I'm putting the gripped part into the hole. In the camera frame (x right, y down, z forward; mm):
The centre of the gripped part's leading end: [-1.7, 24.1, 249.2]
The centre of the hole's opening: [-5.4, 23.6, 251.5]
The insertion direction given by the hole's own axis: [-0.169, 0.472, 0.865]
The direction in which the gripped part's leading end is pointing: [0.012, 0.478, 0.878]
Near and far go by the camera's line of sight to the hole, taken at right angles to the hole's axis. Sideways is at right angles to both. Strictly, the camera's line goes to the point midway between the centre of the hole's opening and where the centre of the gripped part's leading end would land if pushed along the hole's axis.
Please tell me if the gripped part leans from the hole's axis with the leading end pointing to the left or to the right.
right

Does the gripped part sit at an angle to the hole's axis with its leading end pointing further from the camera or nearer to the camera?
further

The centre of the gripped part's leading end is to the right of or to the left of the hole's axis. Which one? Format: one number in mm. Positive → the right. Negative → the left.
3.7
